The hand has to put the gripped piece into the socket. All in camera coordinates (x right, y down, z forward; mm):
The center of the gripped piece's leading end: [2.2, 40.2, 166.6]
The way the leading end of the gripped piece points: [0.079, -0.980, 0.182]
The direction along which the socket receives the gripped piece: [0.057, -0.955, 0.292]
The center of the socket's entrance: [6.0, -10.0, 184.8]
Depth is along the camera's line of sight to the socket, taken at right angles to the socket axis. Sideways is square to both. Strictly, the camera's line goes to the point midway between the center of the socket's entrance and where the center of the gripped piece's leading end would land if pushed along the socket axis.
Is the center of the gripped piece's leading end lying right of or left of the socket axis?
Left
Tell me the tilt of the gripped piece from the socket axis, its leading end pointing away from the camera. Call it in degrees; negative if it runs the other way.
-6
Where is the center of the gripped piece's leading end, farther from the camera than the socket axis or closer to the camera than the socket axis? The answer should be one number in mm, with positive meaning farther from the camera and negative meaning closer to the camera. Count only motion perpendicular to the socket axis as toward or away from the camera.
-2.7
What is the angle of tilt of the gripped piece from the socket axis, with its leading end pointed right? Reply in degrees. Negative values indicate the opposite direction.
1
